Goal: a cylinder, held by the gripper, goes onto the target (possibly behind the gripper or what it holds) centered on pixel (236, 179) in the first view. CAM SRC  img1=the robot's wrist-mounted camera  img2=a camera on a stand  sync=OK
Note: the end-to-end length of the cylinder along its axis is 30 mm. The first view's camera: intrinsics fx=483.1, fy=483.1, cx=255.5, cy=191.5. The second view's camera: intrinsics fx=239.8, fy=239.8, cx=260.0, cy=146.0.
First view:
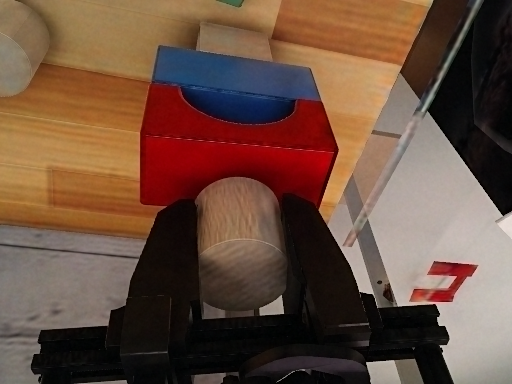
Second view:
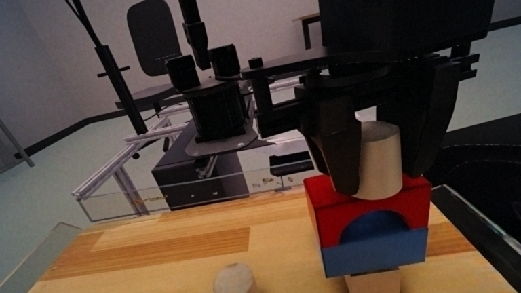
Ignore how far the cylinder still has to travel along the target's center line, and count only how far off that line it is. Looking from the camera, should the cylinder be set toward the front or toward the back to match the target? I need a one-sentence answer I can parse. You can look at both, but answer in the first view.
It should be set toward the front.

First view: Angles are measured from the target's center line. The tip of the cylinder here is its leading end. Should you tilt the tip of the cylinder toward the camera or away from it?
toward

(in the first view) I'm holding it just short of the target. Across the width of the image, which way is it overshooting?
To the left.
